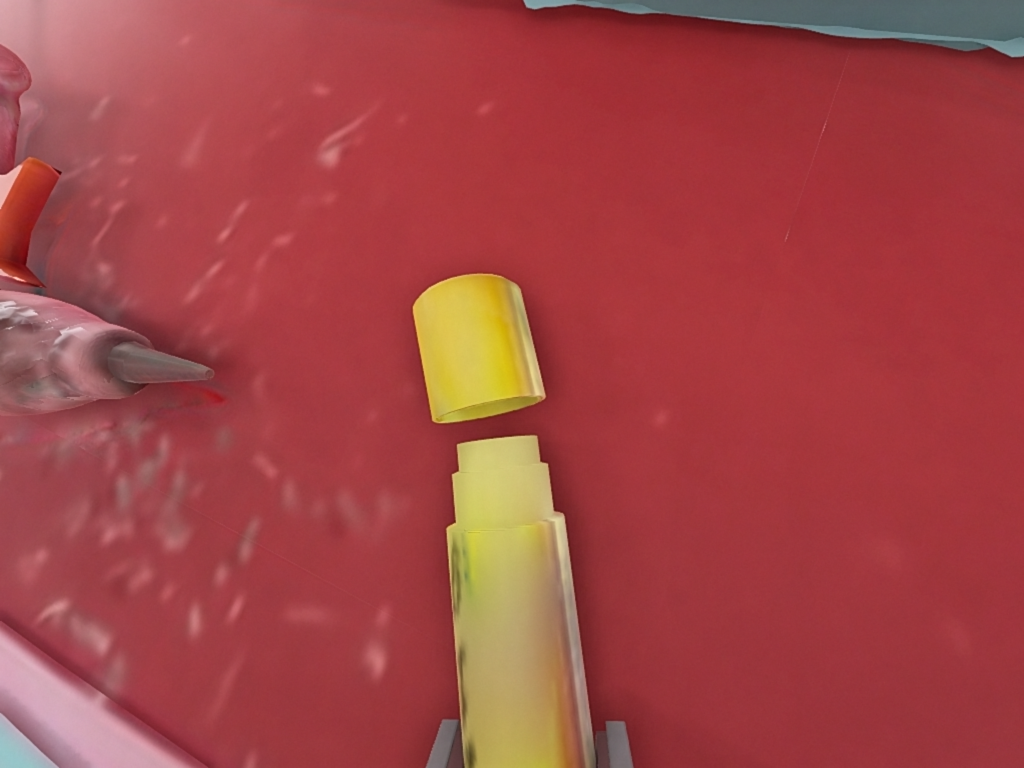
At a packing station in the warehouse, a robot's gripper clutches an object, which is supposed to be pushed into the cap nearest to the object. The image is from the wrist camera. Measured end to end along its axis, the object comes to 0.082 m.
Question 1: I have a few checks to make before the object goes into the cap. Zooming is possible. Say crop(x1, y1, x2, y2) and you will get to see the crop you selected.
crop(220, 258, 730, 768)
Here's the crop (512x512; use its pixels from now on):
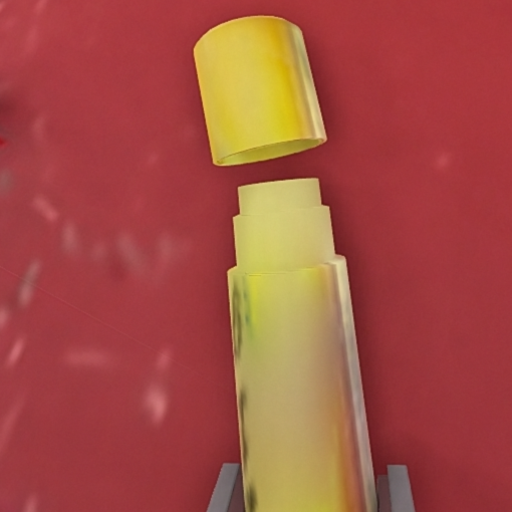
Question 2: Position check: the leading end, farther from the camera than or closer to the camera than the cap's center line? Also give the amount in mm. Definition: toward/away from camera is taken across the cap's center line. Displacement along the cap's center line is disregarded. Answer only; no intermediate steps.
2.2 mm farther
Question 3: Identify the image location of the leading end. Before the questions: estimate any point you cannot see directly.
(278, 183)
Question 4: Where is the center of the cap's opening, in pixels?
(270, 152)
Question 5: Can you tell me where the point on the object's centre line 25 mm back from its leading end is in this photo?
(291, 307)
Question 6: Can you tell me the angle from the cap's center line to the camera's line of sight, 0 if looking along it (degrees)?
82.6
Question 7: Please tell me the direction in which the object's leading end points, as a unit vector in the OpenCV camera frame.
[-0.11, -0.98, 0.19]
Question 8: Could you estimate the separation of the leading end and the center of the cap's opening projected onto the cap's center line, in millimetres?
6.6
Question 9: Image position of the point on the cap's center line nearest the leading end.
(277, 182)
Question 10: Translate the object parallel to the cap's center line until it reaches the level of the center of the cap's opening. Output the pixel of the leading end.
(272, 153)
